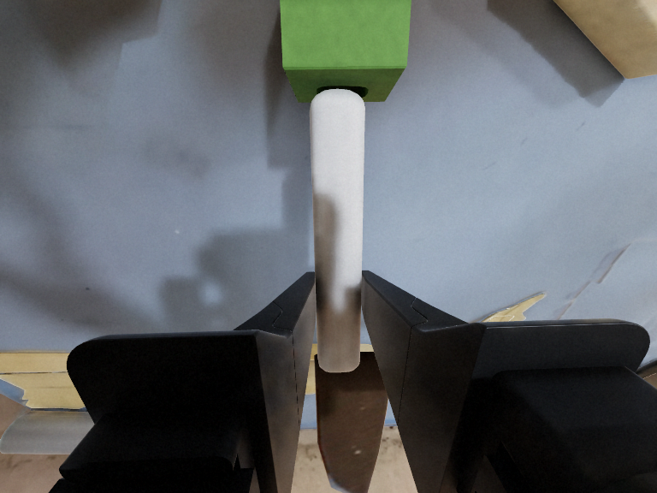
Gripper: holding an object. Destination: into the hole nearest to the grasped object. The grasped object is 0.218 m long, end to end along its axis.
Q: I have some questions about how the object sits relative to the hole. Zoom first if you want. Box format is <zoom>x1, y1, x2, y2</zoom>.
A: <zoom>140, 0, 470, 330</zoom>
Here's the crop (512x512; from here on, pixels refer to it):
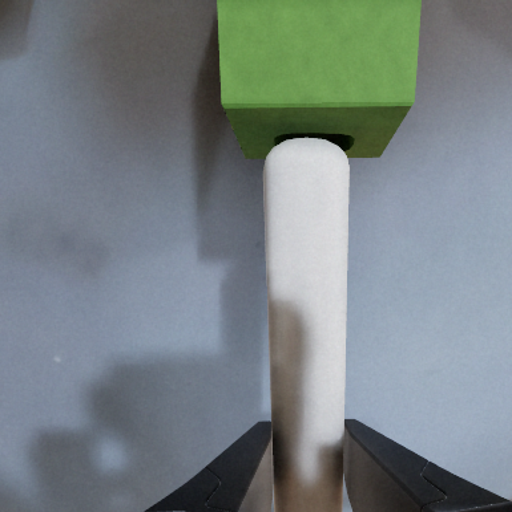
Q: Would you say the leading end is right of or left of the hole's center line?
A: left
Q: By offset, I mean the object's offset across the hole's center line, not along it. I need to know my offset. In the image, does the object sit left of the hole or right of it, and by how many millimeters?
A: Left of it, 1.9 mm
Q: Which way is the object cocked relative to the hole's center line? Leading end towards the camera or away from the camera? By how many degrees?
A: 1° towards
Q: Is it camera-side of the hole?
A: Yes.
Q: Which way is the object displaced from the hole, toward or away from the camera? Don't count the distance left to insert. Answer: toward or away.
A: toward
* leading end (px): [305, 140]
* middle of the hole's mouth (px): [313, 143]
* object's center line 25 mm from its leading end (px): [306, 254]
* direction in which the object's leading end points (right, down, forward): [-0.01, -0.97, -0.26]
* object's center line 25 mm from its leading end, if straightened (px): [305, 254]
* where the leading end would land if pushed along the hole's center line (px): [305, 126]
